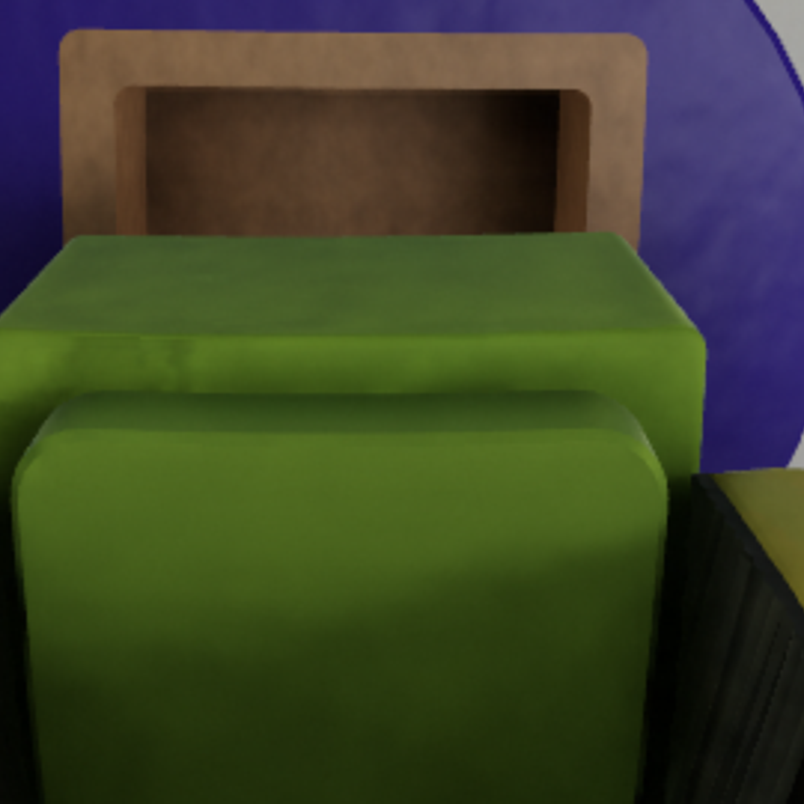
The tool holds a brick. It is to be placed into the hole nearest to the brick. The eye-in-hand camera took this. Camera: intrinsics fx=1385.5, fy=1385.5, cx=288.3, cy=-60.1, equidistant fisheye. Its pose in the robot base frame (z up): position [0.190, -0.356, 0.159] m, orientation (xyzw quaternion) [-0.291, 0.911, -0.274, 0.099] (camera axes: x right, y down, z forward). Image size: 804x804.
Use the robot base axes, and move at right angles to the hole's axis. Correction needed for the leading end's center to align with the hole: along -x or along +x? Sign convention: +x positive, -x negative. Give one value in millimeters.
2

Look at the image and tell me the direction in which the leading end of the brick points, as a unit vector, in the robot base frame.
[0.30, -0.48, -0.82]

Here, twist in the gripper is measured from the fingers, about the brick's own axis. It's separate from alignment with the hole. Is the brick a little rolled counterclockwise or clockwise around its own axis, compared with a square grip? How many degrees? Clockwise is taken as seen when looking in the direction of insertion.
Clockwise, 0.5 degrees

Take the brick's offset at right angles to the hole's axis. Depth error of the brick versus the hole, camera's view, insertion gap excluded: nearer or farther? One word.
farther

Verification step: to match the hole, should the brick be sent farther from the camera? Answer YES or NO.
NO

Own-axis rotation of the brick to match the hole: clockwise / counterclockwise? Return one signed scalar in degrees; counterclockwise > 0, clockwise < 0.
-1.2

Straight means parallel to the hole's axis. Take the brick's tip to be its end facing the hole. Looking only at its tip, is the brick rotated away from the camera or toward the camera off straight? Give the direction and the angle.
Away from the camera, 3.1°

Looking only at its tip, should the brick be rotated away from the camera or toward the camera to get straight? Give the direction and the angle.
Toward the camera, 3.1°

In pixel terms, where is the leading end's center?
[346, 496]

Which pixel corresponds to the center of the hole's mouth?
[349, 316]

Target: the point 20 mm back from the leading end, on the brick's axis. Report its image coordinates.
[339, 670]

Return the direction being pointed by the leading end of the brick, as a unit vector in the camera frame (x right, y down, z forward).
[0.05, -0.02, 1.00]

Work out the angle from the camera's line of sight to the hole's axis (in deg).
19.5 degrees

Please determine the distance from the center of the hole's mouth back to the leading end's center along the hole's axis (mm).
21 mm

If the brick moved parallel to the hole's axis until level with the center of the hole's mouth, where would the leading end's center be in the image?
[348, 367]
